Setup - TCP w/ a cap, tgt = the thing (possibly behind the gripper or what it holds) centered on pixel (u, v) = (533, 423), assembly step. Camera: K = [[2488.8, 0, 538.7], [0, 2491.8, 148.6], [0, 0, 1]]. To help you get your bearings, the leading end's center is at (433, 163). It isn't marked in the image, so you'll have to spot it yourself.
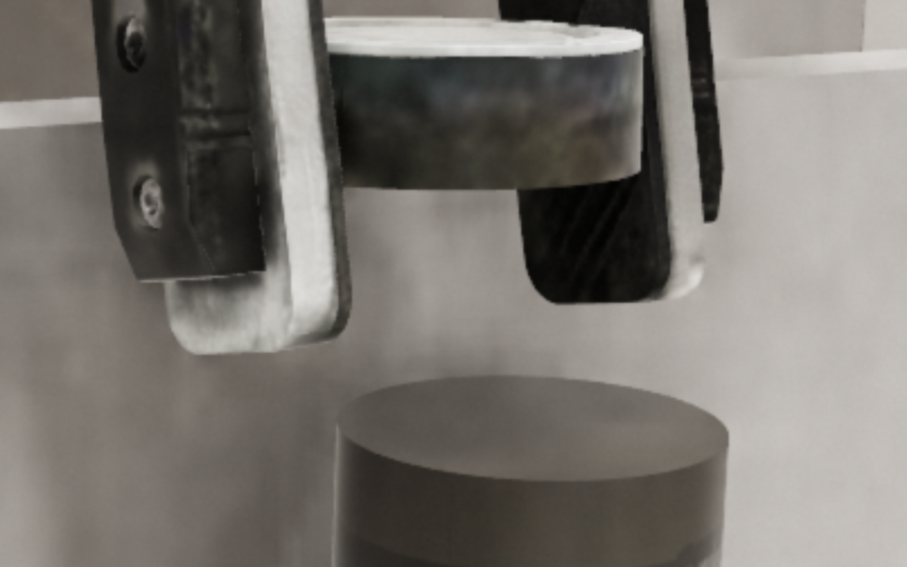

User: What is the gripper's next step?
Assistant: Tilt the cap's back end 2.5 degrees to the near side, pivoting on its leading end. Shift the cap 11 mm right and 8 mm to the far side. Then slide it straight on.
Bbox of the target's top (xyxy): [337, 375, 726, 480]
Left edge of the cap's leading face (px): (225, 160)
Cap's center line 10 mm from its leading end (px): (434, 60)
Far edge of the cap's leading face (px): (438, 141)
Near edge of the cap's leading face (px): (427, 190)
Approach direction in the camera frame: [-0.04, 0.99, 0.15]
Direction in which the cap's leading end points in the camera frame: [-0.02, 0.99, 0.11]
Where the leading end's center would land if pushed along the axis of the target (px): (423, 441)
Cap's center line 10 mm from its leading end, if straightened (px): (437, 61)
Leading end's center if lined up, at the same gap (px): (545, 154)
